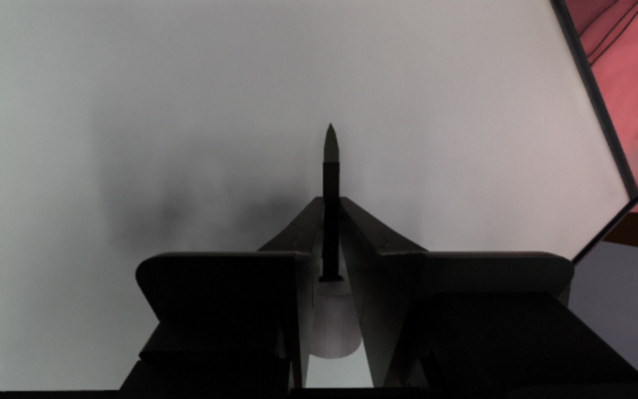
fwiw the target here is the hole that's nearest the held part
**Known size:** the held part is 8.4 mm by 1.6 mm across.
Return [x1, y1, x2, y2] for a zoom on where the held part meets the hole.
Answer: [280, 200, 380, 300]
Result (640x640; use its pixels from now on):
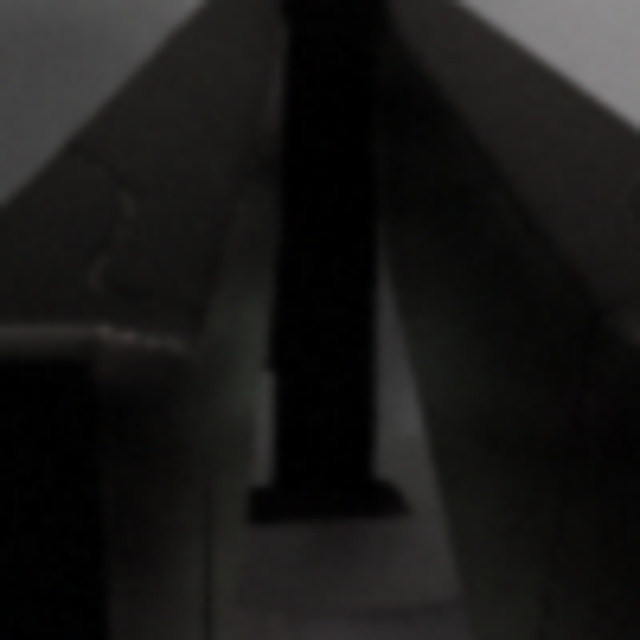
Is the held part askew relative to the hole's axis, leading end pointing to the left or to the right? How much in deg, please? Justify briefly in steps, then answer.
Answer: Leading end at (323, 492)
30 mm back along its center line: (326, 130)
If it were straight, that would be at (336, 130)
The difference has a component of 9.7 px to the left
At about 12.42 px/mm, that's 9.7 / 12.42 = 0.8 mm
Its tail end leans asin(0.8 / 30) = 2° that way, so its leading end points to the right
=> right, 2 degrees
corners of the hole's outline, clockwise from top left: (229, 487), (389, 477), (416, 515), (247, 526)
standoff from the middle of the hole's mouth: 0.8 mm
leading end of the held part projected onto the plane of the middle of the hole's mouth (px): (322, 501)
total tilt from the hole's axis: 1 degree
